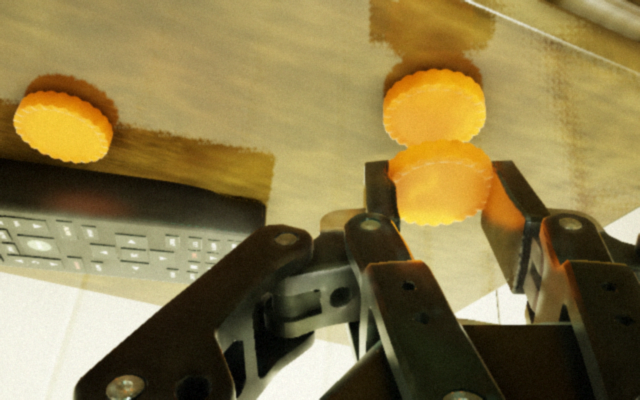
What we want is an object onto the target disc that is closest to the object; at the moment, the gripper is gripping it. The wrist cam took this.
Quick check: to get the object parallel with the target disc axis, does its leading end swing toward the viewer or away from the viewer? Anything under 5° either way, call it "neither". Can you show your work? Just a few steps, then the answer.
If it were straight, the object would be seen about 54° from end-on
It's seen about 51° from end-on
Its rear end leans 54 - 51 = 3° toward the viewer, so its leading end points away from the viewer
Final answer: neither
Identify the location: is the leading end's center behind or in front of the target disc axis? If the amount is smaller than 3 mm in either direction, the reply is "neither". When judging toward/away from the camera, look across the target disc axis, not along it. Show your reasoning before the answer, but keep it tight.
Leading end at (436, 176), target disc at (433, 120)
Gap along the axis ≈ 22.7 mm
Pushed straight on, it lands at (433, 117)
Its miss has a component of 3.7 px toward the viewer
Scale that way ≈ 2.11 px/mm
Offset = 3.7 / 2.11 = 1.8 mm
Final answer: neither
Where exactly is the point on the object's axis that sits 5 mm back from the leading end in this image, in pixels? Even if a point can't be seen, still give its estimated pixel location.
(438, 189)
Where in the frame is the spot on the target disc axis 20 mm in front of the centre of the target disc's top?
(436, 172)
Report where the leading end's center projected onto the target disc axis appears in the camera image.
(436, 179)
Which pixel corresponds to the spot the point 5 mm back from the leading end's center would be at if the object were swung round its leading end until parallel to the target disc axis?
(436, 190)
